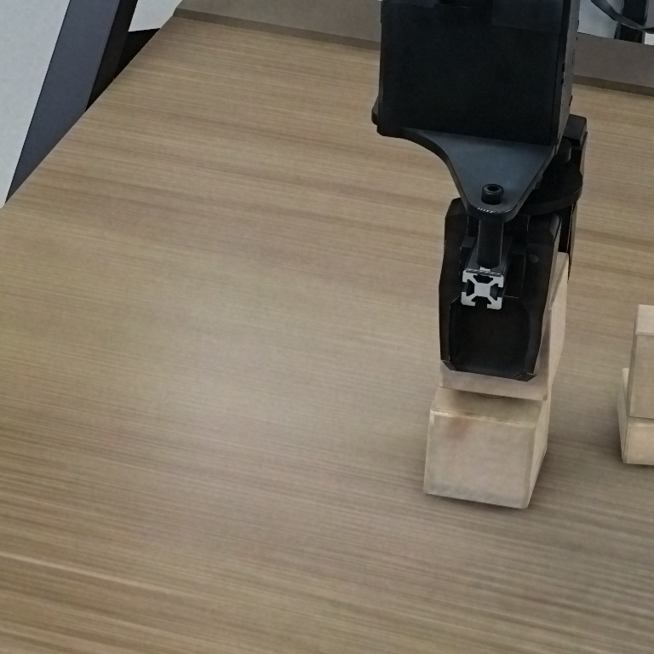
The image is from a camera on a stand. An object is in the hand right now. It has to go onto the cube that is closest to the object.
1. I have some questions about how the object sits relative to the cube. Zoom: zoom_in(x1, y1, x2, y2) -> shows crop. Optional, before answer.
zoom_in(360, 260, 630, 530)
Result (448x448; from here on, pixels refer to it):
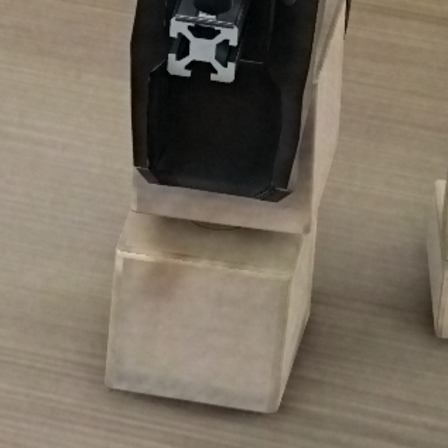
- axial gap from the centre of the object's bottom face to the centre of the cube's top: 5.7 mm
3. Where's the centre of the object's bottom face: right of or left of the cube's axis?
right
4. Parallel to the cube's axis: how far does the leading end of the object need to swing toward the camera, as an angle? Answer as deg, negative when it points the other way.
-1
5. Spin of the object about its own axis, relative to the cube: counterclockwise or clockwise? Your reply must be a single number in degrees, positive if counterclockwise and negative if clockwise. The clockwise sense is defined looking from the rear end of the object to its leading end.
0
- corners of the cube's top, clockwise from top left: (149,145), (321,171), (292,276), (114,248)
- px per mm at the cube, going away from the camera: 3.4
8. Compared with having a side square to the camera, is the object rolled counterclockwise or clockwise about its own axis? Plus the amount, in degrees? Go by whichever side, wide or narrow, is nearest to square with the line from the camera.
clockwise, 7°
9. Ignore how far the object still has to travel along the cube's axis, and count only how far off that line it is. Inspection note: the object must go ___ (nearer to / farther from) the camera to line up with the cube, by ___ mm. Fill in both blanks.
Nearer to, 1.8 mm
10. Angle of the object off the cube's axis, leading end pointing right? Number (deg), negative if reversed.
1
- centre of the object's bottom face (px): (235,176)
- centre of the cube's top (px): (219,209)
